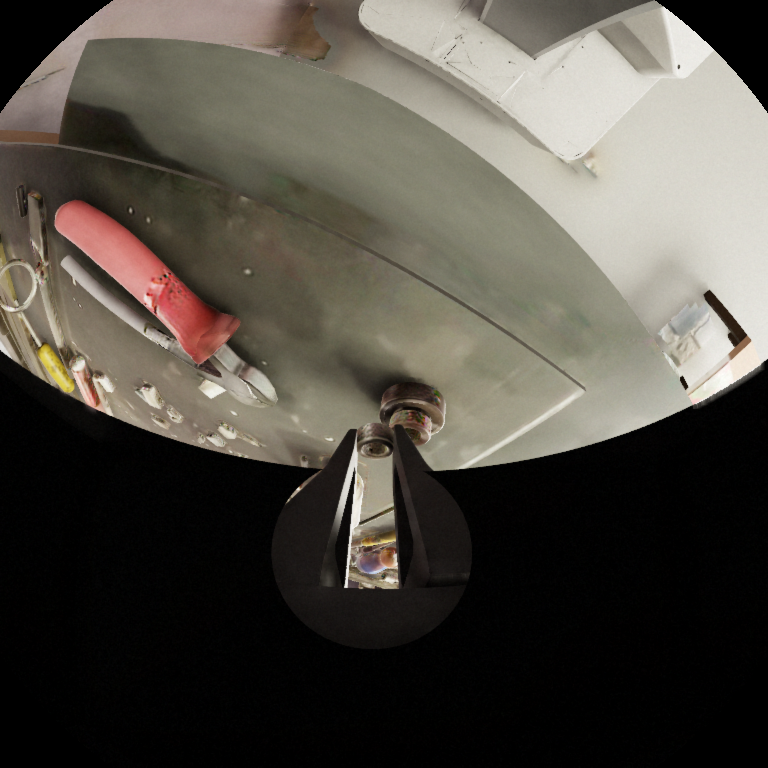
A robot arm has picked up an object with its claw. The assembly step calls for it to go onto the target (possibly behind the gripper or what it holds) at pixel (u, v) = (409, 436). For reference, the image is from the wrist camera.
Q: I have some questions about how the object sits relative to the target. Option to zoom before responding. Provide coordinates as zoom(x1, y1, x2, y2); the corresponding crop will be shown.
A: zoom(250, 310, 450, 510)
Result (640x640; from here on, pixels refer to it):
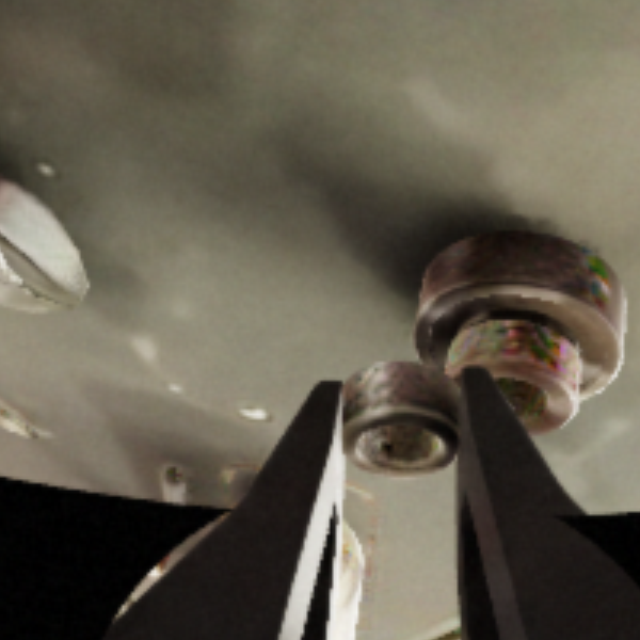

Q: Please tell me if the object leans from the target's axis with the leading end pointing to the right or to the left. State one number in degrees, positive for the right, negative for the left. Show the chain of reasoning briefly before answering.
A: Leading end at [401, 393]
10 mm back along its center line: [399, 456]
If it were straight, that would be at [387, 457]
The difference has a component of 12.5 px to the right
At about 7.89 px/mm, that's 12.5 / 7.89 = 1.6 mm
Its back end leans asin(1.6 / 10) = 9° that way, so its leading end points to the left
=> -9

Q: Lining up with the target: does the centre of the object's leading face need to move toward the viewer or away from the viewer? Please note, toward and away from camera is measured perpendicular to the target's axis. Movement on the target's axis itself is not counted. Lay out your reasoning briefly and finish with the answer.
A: Leading end at [401, 393], target at [509, 403]
Gap along the axis ≈ 4.2 mm
Pushed straight on, it lands at [406, 367]
Its miss has a component of 18.4 px toward the viewer
Scale that way ≈ 4.06 px/mm
Offset = 18.4 / 4.06 = 4.5 mm
=> Away

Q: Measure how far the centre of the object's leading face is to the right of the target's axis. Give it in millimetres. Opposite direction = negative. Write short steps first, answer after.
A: Leading end at [401, 393], target at [509, 403]
Gap along the axis ≈ 4.2 mm
Pushed straight on, it lands at [406, 367]
Its miss has a component of 107.2 px to the left
Scale that way ≈ 7.34 px/mm
Offset = 107.2 / 7.34 = 14.6 mm
=> -14.6
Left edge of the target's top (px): [440, 392]
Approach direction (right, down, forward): [0.16, -0.73, 0.66]
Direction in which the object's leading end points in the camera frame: [0.00, -0.72, 0.70]
